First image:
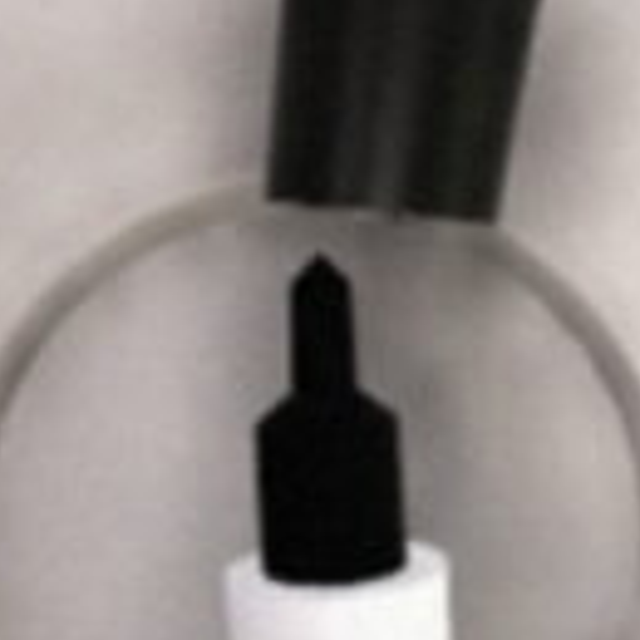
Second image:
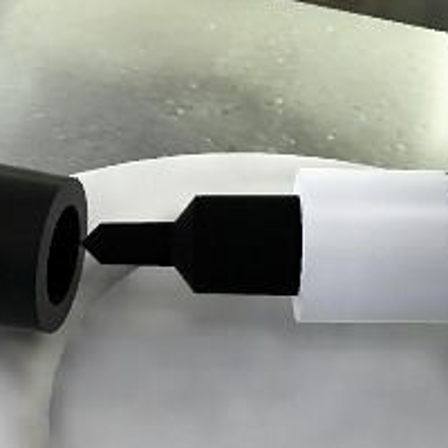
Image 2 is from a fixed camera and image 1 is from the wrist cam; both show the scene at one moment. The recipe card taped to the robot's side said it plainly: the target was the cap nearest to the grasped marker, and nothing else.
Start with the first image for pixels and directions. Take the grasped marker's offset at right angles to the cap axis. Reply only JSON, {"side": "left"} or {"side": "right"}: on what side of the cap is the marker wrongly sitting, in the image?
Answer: {"side": "left"}
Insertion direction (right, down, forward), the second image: [-0.99, -0.15, -0.02]
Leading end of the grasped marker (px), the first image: (319, 251)
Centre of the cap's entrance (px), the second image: (64, 255)
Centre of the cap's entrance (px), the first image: (380, 212)
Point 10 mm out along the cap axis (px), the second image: (159, 269)
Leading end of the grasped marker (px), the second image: (79, 243)
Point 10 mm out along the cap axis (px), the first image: (364, 353)

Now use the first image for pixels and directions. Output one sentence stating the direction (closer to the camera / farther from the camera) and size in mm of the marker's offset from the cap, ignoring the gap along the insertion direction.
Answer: The marker is 4.9 mm closer to the camera.

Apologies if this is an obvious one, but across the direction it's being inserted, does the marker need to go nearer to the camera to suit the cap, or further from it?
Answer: further
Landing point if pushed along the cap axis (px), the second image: (48, 238)
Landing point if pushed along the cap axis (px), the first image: (324, 206)
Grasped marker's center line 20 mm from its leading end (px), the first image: (334, 551)
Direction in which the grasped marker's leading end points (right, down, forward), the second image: [-1.00, -0.01, -0.10]

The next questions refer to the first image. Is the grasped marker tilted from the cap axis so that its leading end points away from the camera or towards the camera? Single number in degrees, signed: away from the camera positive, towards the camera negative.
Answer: 4

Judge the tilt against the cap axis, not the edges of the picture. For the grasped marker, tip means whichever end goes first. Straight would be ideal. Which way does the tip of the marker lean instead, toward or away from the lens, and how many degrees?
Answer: Away from the lens, 4°
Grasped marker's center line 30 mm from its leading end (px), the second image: (387, 246)

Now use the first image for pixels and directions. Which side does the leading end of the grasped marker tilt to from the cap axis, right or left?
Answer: Left

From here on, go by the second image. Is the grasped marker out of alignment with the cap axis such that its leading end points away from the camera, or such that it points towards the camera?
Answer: Towards

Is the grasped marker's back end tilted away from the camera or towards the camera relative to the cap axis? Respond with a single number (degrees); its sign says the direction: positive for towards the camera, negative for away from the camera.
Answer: -4
